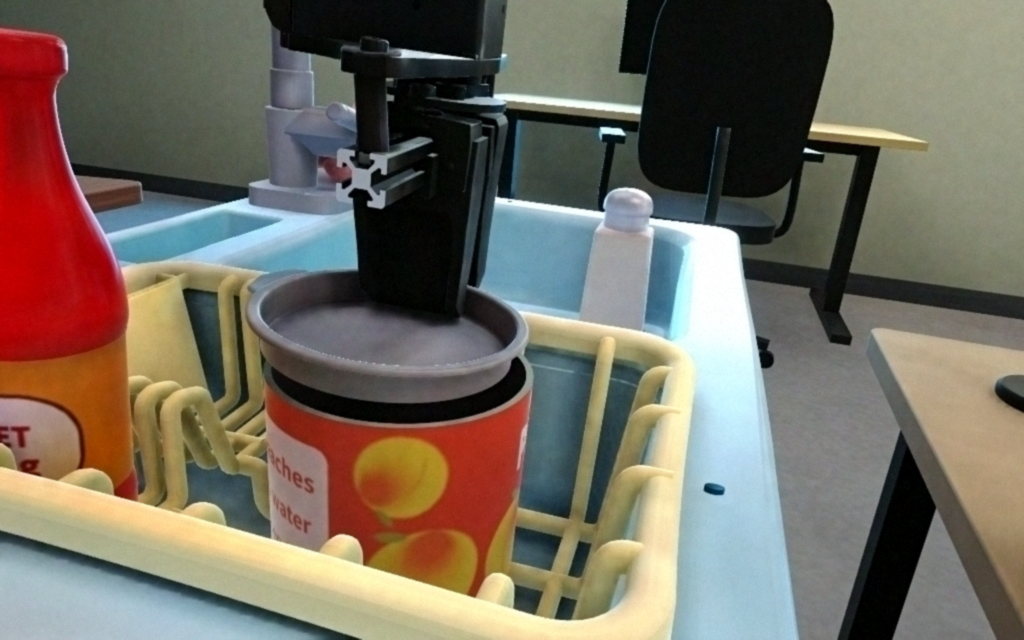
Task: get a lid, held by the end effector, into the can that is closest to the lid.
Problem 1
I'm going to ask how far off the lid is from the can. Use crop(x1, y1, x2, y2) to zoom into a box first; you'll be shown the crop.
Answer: crop(80, 70, 650, 640)
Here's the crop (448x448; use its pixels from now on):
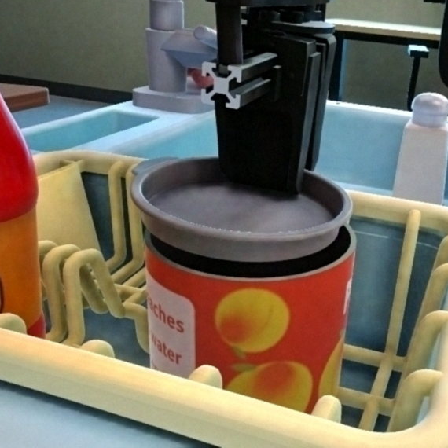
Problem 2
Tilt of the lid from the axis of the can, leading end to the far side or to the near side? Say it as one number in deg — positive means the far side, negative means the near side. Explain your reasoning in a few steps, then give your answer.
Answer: If it were straight, the lid would be seen about 68° from end-on
It's seen about 67° from end-on
Its top leans 68 - 67 = 1° to the near side, so its leading end points to the far side
So: 1
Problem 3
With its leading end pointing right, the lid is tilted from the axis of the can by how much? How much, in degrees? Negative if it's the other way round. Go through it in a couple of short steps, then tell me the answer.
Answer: Leading end at (243, 216)
10 mm back along its center line: (246, 185)
If it were straight, that would be at (244, 185)
The difference has a component of 2.0 px right
At about 3.38 px/mm, that's 2.0 / 3.38 = 0.6 mm
Its top leans asin(0.6 / 10) = 3° that way, so its leading end points left
So: -3
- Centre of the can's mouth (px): (253, 231)
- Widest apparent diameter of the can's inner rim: 200 px
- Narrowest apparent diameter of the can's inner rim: 81 px
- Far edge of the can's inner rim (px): (253, 197)
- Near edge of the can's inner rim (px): (253, 279)
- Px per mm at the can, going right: 3.3
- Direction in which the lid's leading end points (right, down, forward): [-0.15, 0.93, 0.34]
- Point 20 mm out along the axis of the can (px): (255, 169)
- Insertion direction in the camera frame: [-0.08, 0.94, 0.34]
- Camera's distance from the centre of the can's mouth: 17.4 cm
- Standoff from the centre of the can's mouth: 4.2 mm
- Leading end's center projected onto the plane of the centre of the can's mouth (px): (243, 228)
